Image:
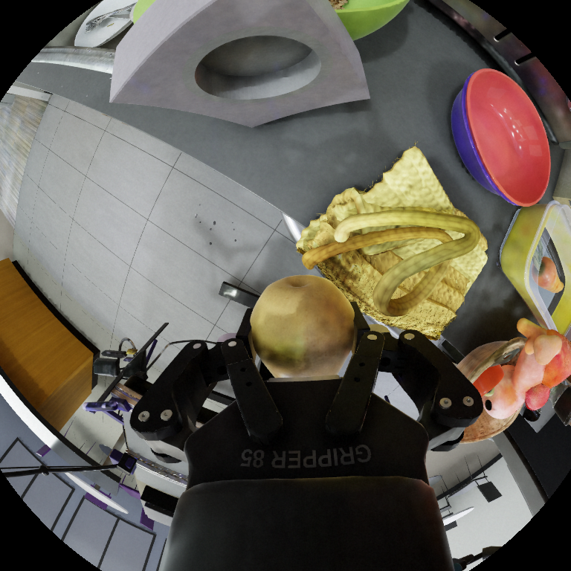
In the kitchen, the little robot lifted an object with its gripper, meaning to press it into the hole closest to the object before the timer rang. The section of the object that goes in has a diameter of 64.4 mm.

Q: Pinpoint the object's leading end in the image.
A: (297, 281)
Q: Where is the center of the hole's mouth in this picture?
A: (258, 73)
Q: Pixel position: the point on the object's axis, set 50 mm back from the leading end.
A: (304, 350)
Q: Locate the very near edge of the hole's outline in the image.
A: (251, 36)
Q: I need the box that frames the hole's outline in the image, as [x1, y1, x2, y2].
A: [194, 35, 320, 99]
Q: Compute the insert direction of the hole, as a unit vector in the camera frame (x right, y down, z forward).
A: [-0.11, -0.94, -0.33]
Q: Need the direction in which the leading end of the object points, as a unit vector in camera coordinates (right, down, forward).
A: [-0.11, -0.93, -0.35]
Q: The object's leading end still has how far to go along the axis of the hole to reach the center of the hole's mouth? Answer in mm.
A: 119.5 mm
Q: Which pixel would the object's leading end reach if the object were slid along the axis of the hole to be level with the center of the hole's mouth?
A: (274, 82)
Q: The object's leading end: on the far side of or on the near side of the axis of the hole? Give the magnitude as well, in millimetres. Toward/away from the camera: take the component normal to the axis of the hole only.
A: far side, 13.0 mm
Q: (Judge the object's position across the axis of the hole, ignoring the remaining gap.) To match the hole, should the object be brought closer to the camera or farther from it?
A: Closer
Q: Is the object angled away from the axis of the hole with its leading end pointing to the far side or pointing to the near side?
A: near side
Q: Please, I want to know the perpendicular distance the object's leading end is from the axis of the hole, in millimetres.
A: 15.4 mm
